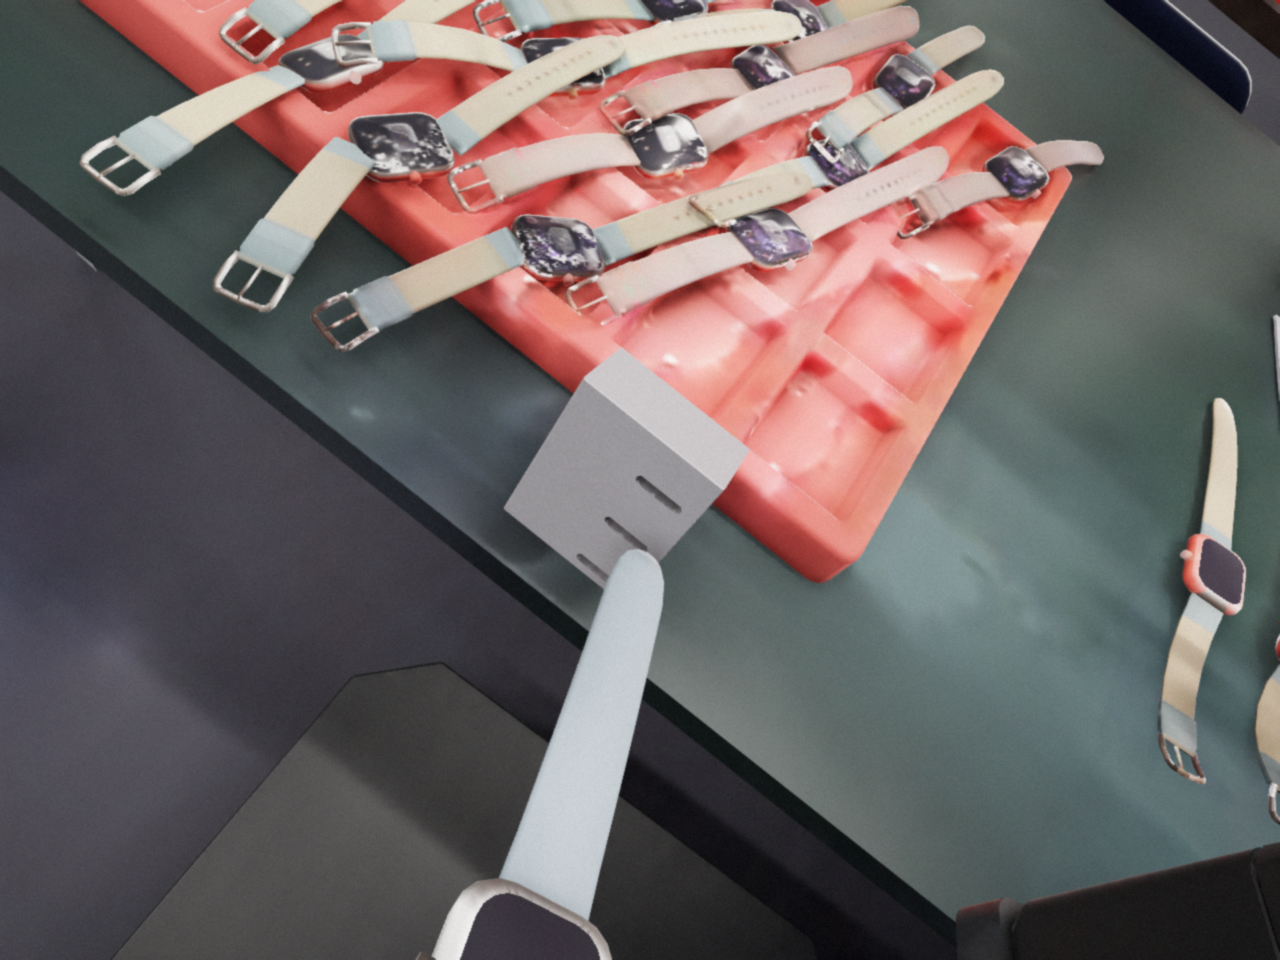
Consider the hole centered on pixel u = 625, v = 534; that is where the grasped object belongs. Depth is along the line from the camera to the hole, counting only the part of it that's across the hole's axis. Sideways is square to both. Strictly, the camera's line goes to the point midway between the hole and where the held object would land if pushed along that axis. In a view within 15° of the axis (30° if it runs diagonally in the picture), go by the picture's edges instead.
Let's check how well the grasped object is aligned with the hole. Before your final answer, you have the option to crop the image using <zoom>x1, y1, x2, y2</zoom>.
<zoom>520, 440, 730, 650</zoom>
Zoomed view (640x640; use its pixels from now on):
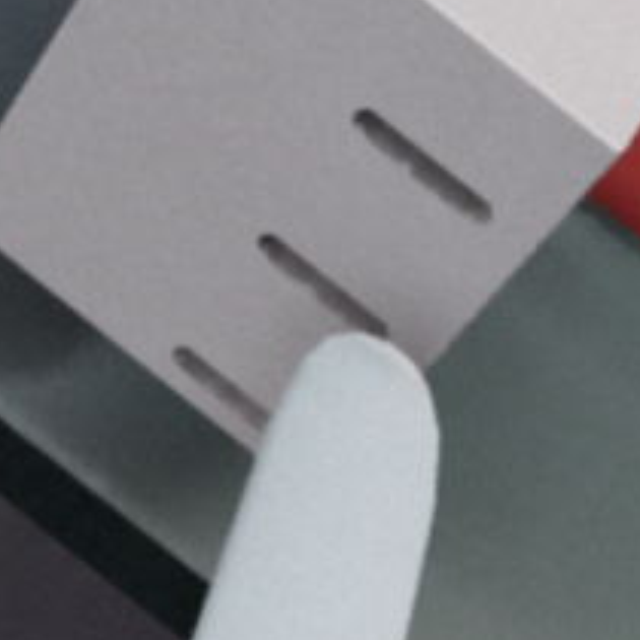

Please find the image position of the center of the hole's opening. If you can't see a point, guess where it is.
(322, 289)

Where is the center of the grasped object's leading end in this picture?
(383, 349)

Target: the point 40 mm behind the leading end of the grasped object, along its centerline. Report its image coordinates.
(324, 561)

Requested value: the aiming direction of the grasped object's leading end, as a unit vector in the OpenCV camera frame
[0.16, -0.46, 0.88]

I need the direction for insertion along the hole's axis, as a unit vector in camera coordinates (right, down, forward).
[0.40, -0.48, 0.78]

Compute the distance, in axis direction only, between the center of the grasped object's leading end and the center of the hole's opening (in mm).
5.5 mm

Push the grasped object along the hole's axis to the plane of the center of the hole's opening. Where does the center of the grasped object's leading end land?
(401, 324)

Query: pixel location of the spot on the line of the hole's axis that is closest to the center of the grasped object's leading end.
(303, 313)

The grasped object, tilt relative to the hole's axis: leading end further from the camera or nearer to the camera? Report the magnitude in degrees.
further, 10°

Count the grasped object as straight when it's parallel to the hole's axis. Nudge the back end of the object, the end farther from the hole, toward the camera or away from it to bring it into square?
Away from it

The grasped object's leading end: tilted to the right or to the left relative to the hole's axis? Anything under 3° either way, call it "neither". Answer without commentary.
left

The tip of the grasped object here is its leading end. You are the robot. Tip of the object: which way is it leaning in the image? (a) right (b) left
b

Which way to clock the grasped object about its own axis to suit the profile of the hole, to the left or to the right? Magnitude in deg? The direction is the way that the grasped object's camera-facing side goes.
right, 2°
